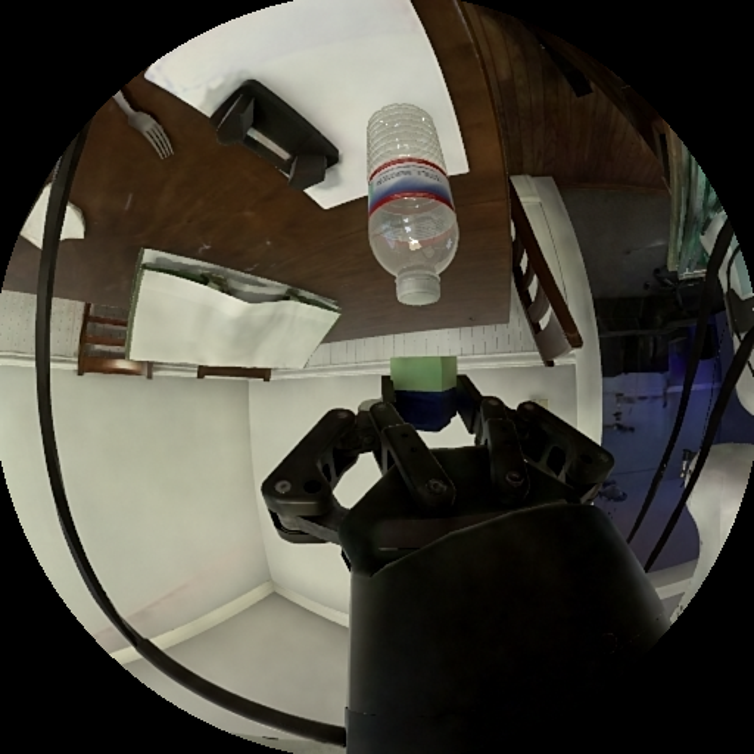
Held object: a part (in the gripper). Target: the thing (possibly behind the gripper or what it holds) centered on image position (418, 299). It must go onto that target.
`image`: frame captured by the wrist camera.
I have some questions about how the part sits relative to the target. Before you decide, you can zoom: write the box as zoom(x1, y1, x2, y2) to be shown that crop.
zoom(340, 230, 580, 470)
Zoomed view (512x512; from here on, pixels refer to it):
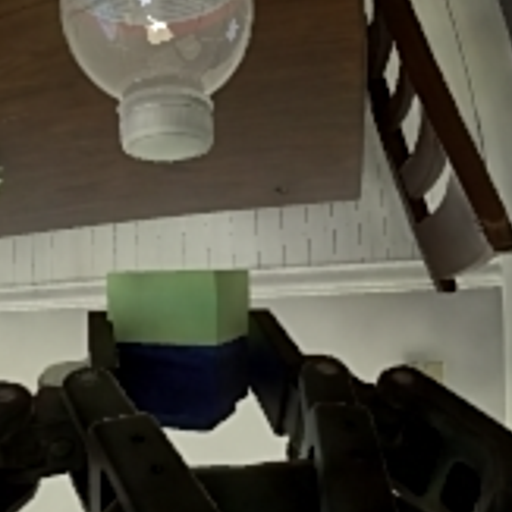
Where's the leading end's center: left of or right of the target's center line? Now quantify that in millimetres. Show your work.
Leading end at (181, 270), target at (167, 148)
Gap along the axis ≈ 37.4 mm
Pushed straight on, it lands at (174, 147)
Its miss has a component of 7.0 px right
Scale that way ≈ 3.33 px/mm
Offset = 7.0 / 3.33 = 2.1 mm
Answer: 2.1 mm right
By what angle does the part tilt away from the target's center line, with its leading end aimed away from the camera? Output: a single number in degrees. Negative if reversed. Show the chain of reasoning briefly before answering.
If it were straight, the part would be seen about 83° from end-on
It's seen about 90° from end-on
Its back end leans 90 - 83 = 7° farther from the camera, so its leading end points closer to the camera
Answer: -7
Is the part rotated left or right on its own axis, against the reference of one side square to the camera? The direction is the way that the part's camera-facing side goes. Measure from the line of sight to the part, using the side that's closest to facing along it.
Left
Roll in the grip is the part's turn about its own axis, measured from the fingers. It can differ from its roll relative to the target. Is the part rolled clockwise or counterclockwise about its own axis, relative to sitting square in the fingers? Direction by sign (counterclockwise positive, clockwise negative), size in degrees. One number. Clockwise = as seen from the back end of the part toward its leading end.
33
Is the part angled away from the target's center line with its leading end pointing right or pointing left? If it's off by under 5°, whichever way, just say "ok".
ok
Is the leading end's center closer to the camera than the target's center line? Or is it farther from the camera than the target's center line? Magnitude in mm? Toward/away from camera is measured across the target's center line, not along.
Unclear from this view: probably between 11.0 mm closer and 2.0 mm farther. I'd look again from closer, or from another side.
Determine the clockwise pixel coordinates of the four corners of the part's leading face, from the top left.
(105, 272), (215, 269), (249, 269), (155, 271)
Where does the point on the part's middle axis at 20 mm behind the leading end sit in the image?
(182, 340)
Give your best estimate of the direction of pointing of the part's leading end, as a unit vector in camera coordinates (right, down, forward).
[-0.03, -1.00, -0.07]
